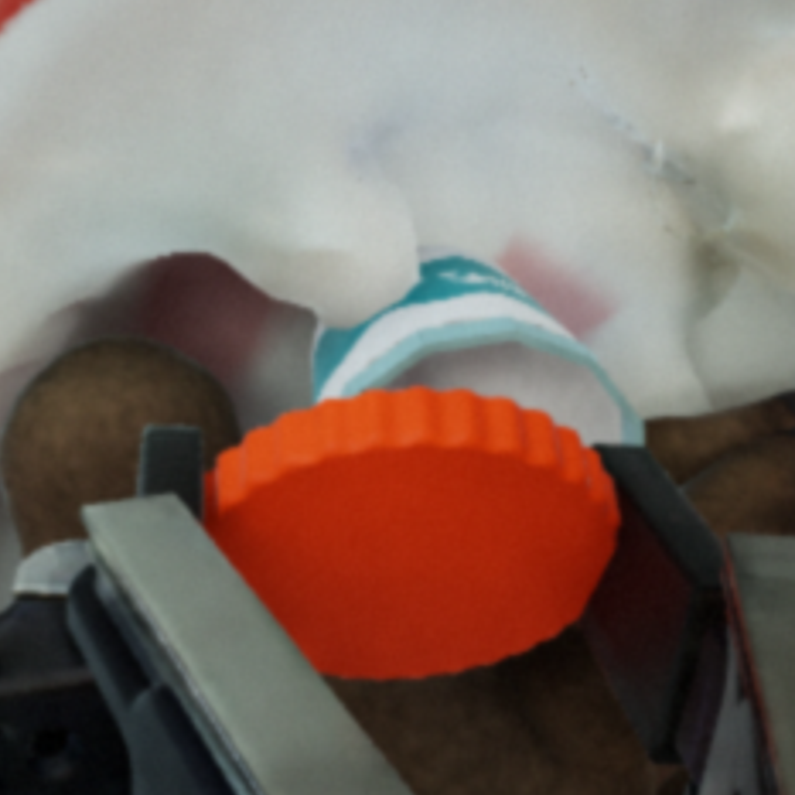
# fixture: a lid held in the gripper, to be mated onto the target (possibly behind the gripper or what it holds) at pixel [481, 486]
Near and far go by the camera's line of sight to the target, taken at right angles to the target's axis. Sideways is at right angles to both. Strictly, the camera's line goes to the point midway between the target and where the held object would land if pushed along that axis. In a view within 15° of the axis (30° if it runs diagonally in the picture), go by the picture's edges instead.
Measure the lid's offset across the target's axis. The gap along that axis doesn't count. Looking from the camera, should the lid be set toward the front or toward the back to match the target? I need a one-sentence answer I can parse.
It should be set toward the back.

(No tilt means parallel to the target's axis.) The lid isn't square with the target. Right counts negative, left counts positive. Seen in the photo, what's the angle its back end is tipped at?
10°

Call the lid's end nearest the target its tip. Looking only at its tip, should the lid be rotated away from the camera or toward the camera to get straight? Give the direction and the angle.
Away from the camera, 23°

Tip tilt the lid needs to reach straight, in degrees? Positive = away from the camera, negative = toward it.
+23°

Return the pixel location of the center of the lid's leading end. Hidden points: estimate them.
(395, 523)

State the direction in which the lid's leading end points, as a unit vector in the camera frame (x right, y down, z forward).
[0.01, -0.79, 0.61]

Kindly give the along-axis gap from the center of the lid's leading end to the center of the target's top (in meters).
0.0204 m

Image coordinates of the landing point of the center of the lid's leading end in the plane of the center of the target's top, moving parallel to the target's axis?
(374, 451)

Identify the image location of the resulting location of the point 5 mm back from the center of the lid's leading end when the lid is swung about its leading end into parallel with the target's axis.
(401, 543)
